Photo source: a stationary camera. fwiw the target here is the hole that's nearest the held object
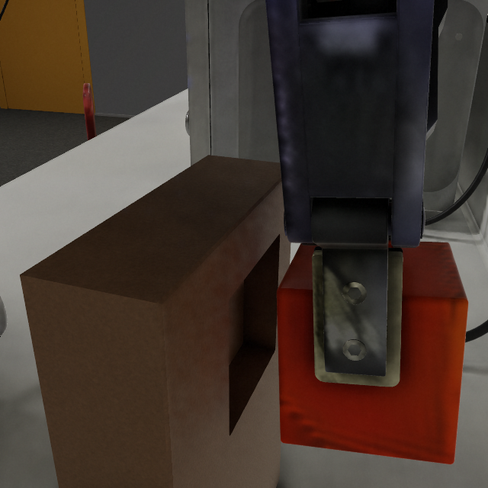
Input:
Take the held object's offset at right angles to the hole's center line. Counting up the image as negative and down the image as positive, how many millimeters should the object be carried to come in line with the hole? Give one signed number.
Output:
+2 mm

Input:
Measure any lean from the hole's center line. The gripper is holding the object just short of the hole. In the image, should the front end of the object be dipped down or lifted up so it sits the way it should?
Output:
up

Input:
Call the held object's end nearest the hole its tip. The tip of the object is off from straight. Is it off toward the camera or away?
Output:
toward

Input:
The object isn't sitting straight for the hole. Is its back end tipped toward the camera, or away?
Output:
Away

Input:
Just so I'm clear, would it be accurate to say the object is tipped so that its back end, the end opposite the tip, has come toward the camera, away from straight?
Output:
No

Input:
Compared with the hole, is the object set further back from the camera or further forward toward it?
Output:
Further forward
